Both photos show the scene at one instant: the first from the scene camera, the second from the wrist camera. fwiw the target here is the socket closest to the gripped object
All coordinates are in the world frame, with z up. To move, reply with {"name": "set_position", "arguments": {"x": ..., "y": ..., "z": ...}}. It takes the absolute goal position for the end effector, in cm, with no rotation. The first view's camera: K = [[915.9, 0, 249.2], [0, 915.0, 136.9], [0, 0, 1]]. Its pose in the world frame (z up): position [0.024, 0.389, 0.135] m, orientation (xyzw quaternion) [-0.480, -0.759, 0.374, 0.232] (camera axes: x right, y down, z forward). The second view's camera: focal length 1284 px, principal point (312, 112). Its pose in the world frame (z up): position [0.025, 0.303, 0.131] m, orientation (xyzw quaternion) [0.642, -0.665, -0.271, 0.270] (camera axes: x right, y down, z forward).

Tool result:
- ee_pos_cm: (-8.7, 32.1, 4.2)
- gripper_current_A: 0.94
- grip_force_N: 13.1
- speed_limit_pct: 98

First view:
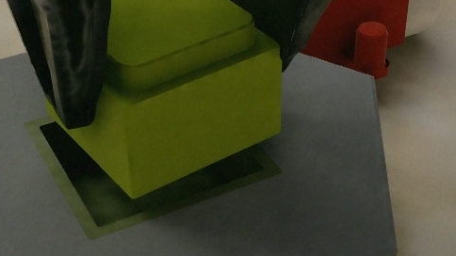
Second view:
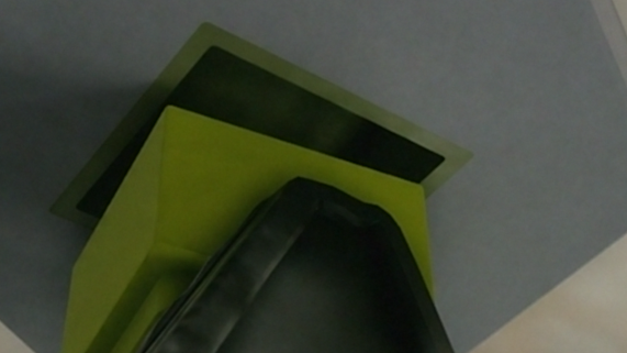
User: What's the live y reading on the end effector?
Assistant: 32.1
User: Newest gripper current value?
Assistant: 0.94 A
